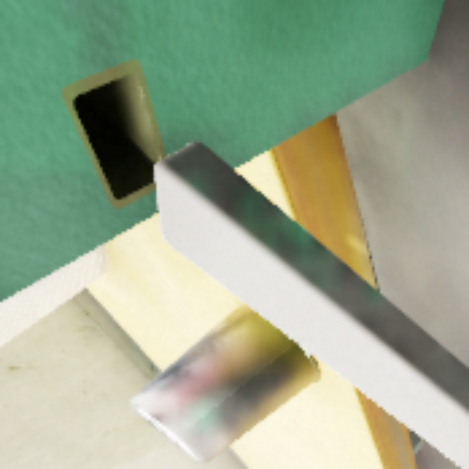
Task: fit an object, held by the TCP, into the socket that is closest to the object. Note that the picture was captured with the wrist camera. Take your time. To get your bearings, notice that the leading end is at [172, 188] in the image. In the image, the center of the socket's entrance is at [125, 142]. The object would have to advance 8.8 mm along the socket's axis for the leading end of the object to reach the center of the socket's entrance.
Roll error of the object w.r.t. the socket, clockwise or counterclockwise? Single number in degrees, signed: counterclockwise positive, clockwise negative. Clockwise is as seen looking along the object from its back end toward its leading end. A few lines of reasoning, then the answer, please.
Across its leading end, its midline runs from [151, 202] to [192, 176]
Matched to the socket, that would run from [151, 204] to [192, 174]
So it's rolled about 6° clockwise
So: -6

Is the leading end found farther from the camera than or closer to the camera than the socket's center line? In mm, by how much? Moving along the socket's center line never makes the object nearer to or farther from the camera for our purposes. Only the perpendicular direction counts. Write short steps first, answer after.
Leading end at [172, 188], socket at [125, 142]
Gap along the axis ≈ 8.8 mm
Pushed straight in, it lands at [117, 137]
Its miss has a component of 9.8 px closer to the camera
Scale that way ≈ 6.22 px/mm
Offset = 9.8 / 6.22 = 1.6 mm
So: Closer, 1.6 mm

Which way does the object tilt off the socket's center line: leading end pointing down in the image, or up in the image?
Down

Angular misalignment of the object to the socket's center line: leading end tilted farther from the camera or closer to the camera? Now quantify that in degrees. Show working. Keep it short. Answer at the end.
If it were straight, the object would be seen about 59° from end-on
It's seen about 62° from end-on
Its back end leans 62 - 59 = 3° farther from the camera, so its leading end points closer to the camera
So: Closer, 3 deg

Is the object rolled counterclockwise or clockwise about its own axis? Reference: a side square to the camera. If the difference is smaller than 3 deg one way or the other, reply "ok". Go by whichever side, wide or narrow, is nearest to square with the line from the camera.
Clockwise
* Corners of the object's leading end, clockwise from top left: [141, 155], [188, 129], [196, 214], [159, 240]
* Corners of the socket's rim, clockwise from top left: [70, 98], [136, 71], [166, 175], [116, 202]
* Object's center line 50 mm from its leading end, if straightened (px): [432, 431]
